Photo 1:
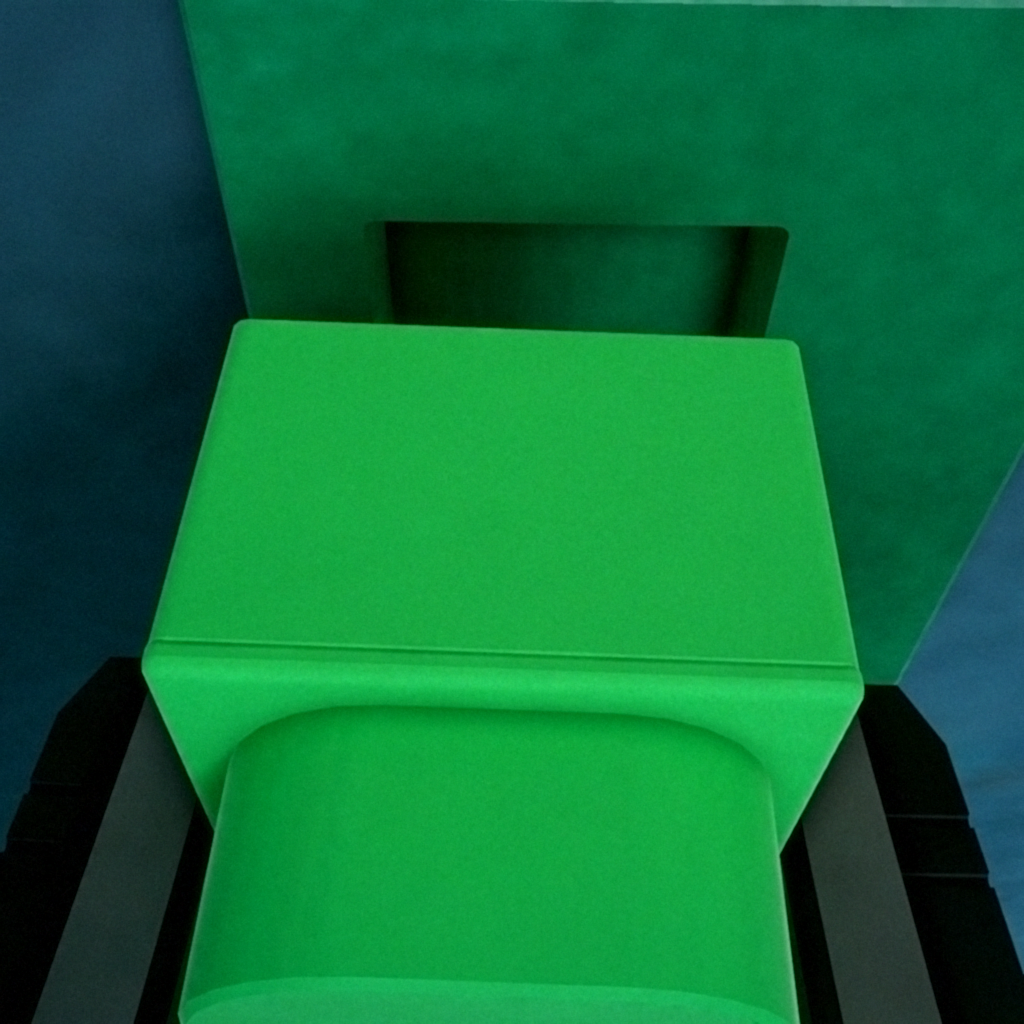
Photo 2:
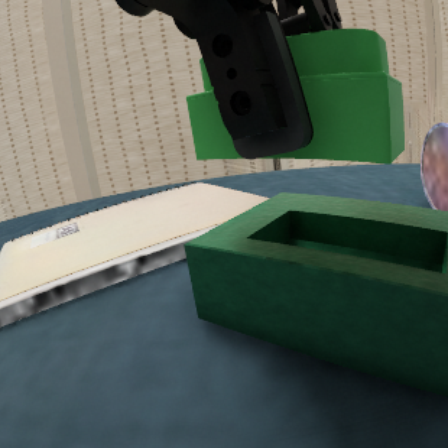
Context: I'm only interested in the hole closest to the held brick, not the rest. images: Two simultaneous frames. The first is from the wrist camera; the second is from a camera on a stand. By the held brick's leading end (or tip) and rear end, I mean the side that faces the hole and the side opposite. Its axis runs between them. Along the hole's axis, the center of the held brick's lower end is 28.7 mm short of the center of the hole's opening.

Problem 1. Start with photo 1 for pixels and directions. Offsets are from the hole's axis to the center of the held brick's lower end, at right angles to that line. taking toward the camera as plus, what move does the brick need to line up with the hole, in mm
-16.2 mm
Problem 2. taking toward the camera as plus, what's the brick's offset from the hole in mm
+16.2 mm
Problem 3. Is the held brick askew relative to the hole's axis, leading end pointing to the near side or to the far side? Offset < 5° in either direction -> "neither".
neither
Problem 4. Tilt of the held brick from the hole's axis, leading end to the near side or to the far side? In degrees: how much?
0°
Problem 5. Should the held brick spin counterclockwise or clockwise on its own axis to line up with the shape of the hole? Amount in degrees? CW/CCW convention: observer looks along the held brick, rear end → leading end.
1° counterclockwise
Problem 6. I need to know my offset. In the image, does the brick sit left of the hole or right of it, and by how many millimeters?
Left of it, 4.9 mm
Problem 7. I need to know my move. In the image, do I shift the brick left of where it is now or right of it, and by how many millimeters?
Right of it, 4.9 mm
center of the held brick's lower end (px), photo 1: (505, 635)
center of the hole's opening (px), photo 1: (559, 487)
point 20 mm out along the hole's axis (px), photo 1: (563, 650)
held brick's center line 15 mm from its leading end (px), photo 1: (498, 817)
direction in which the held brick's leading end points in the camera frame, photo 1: [0.03, -0.78, 0.63]
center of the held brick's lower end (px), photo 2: (300, 150)
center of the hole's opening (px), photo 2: (353, 233)
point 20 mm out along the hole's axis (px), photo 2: (353, 176)
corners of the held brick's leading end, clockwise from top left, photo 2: (195, 160), (246, 145), (405, 149), (390, 164)
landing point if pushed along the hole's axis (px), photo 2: (305, 232)
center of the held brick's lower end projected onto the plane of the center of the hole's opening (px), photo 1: (509, 376)
